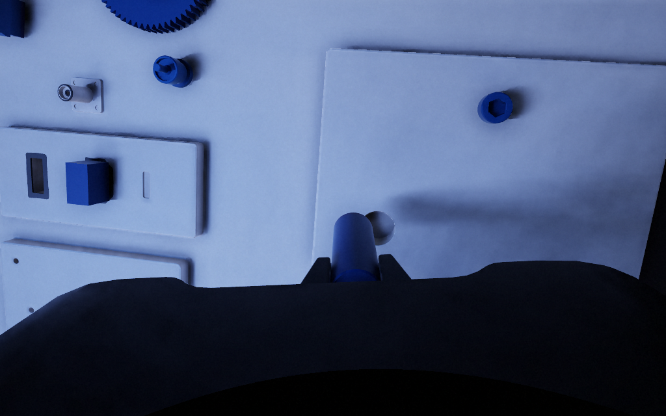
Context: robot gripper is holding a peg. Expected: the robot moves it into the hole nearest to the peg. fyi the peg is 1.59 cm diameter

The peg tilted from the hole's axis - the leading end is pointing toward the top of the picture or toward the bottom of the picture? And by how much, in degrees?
up, 9°
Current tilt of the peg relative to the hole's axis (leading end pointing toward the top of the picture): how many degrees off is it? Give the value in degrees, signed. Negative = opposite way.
9
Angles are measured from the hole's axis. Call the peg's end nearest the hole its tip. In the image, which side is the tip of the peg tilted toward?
Left
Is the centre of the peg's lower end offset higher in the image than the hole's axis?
yes
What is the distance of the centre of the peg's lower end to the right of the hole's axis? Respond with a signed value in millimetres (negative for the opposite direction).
-8.6
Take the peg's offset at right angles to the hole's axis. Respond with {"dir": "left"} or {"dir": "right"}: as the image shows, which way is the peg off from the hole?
{"dir": "left"}
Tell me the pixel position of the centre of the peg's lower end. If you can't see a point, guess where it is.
(353, 230)
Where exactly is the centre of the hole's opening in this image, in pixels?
(377, 228)
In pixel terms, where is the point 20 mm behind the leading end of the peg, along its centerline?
(354, 251)
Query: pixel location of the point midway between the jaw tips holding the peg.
(351, 267)
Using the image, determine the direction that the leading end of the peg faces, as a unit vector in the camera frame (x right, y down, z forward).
[0.03, -0.33, 0.94]
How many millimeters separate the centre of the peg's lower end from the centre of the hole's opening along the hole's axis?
Unclear when looking along the axis: probably 21 to 43 mm. A side view would help.
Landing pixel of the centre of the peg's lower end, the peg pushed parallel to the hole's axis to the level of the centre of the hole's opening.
(359, 215)
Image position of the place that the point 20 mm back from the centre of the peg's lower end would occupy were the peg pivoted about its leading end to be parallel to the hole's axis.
(347, 242)
